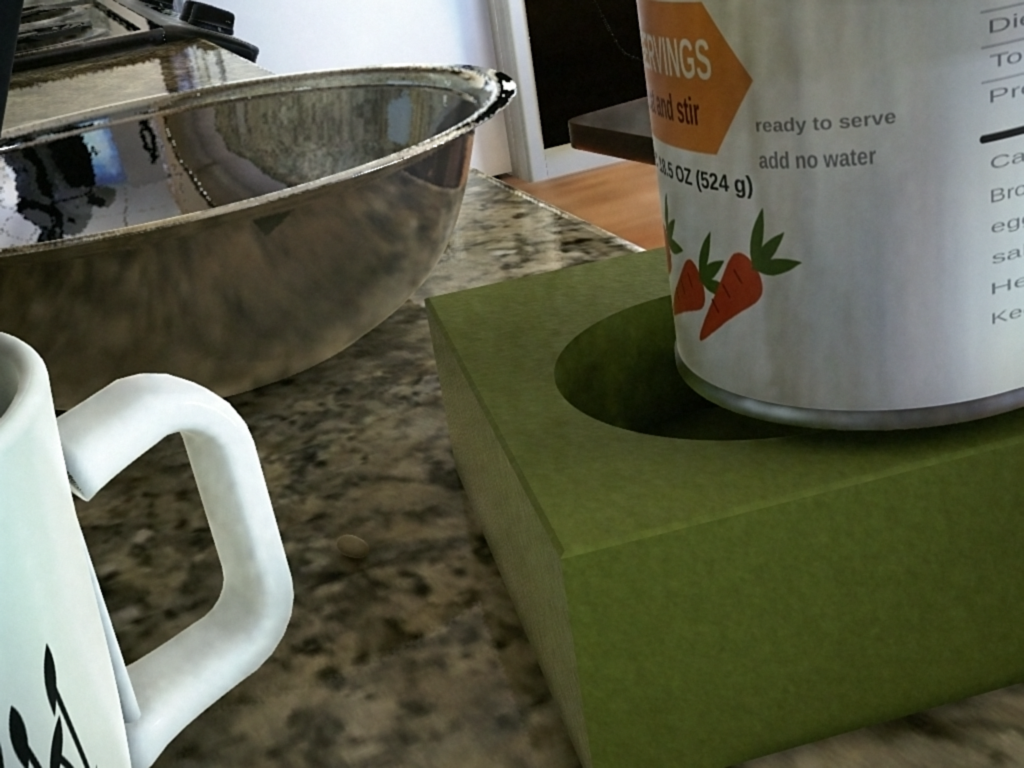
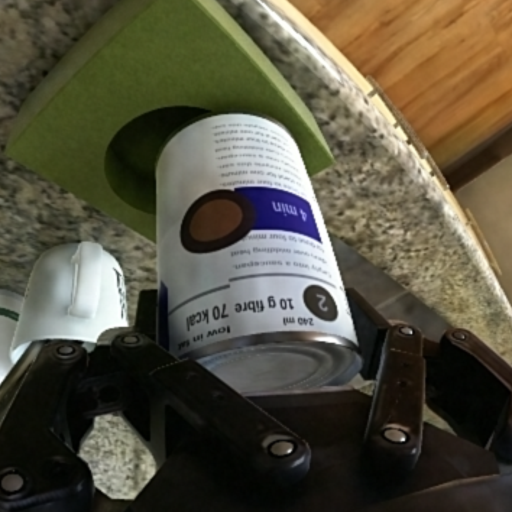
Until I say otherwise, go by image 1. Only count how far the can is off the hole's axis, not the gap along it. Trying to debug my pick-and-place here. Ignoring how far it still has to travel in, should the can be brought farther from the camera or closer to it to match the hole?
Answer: Farther
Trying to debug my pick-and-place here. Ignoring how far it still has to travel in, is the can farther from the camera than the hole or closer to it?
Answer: Closer
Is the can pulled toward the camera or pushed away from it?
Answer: pulled
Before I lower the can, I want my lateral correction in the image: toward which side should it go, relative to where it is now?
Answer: The left.
